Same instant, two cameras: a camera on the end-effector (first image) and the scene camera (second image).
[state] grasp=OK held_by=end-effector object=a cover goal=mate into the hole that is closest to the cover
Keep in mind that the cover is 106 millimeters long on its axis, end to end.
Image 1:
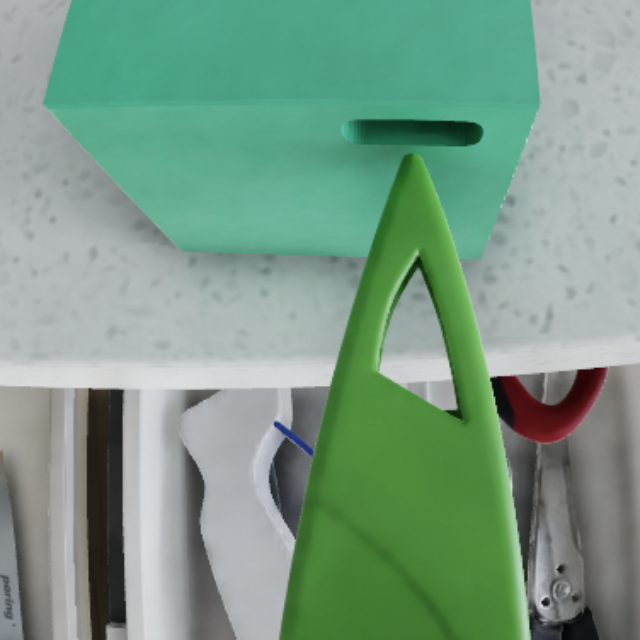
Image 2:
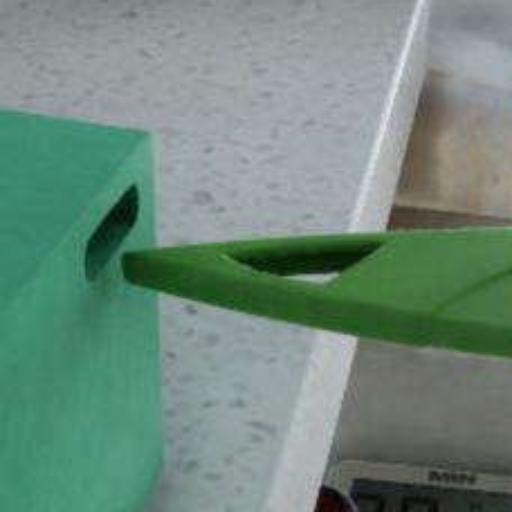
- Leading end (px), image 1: (412, 161)
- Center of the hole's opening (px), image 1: (412, 133)
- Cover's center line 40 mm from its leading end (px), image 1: (401, 521)
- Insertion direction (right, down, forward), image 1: [0.04, -0.94, 0.34]
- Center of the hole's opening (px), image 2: (112, 231)
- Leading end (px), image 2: (125, 267)
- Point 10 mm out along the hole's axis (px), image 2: (196, 244)
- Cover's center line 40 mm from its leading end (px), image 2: (456, 289)
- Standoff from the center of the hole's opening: 1.3 mm
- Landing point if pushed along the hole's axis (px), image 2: (115, 265)
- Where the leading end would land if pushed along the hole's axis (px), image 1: (412, 151)
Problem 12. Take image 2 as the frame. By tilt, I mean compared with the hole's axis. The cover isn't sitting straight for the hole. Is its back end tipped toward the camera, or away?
Toward
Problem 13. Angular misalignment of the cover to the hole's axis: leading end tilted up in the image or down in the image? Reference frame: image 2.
Down
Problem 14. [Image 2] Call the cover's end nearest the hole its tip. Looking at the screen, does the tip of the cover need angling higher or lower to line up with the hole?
Higher
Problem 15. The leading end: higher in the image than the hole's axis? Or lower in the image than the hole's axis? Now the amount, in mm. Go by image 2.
Lower, 3.9 mm
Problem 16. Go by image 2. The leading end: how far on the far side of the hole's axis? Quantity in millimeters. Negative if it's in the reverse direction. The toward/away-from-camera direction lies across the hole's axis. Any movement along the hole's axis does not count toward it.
3.1
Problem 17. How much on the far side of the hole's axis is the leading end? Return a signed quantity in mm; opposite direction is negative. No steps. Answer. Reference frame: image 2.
3.1
